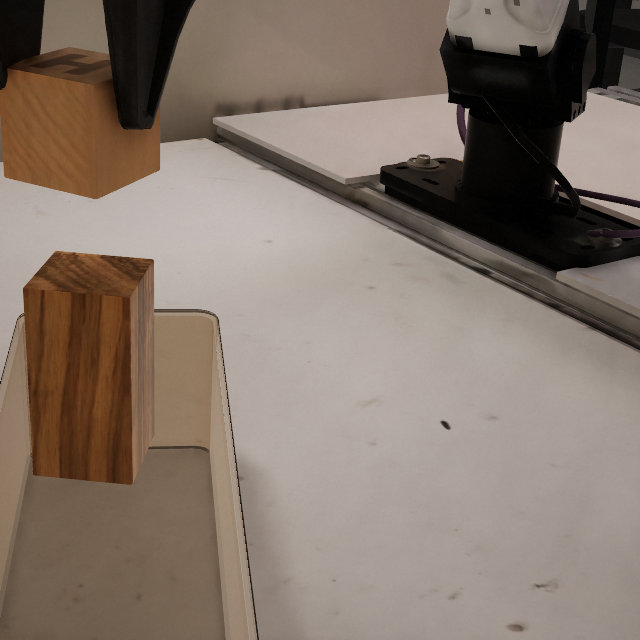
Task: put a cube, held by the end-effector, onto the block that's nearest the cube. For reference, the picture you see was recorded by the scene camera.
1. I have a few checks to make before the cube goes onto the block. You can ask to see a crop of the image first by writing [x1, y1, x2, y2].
[0, 0, 360, 360]
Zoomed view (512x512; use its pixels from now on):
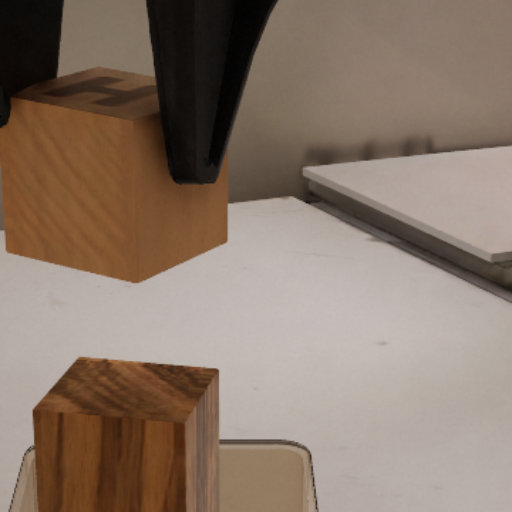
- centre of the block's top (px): (129, 387)

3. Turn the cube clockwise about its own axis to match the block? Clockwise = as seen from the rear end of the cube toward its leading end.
no

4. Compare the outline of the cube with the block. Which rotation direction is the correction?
Counterclockwise
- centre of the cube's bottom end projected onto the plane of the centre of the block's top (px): (123, 385)

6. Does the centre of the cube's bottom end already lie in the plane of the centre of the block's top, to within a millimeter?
no
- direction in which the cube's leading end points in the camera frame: [-0.06, 0.90, 0.43]
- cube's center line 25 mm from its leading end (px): (115, 116)
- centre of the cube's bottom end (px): (119, 247)

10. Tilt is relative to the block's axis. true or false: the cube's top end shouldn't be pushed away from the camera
false

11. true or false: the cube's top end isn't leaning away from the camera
true

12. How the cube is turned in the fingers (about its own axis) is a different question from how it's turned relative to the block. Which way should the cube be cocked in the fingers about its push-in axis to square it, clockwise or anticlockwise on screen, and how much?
anticlockwise, 13°
